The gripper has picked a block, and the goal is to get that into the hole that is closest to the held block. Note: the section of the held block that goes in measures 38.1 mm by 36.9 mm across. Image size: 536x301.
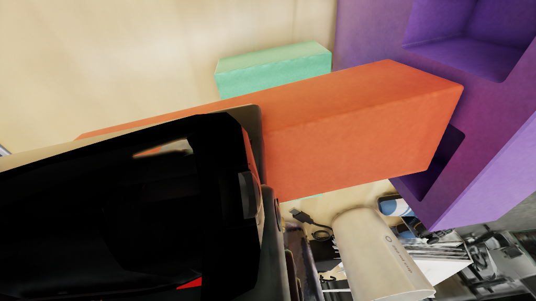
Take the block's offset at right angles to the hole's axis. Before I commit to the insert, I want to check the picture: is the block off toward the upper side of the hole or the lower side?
It's off toward the upper side in the picture.
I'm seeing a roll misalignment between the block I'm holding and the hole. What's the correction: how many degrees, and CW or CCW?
3° CW
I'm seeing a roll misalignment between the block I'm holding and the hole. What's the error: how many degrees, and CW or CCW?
3° CCW
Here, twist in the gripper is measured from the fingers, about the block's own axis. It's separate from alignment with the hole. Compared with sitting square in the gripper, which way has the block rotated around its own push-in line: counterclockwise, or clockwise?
It has rotated counterclockwise, by 7 degrees.
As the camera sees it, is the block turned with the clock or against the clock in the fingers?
against
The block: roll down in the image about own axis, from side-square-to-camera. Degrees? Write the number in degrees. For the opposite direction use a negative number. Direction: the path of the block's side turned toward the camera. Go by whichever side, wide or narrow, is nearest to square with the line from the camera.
36
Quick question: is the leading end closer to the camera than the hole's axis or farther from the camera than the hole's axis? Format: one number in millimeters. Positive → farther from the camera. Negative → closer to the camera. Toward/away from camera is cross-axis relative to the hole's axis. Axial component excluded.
-7.0
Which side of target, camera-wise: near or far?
Near.
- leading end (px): [407, 111]
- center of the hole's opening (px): [404, 142]
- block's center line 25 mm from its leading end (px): [351, 125]
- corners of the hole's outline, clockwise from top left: [390, 84], [467, 134], [420, 203], [372, 146]
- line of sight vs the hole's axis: 55 deg
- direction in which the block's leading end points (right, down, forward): [0.97, -0.23, -0.03]
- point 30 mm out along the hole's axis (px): [341, 154]
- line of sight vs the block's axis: 54 deg
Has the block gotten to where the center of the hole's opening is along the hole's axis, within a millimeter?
yes
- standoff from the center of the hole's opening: 1.0 mm
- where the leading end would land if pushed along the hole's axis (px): [409, 111]
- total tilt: 2 deg
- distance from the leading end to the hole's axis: 15.1 mm
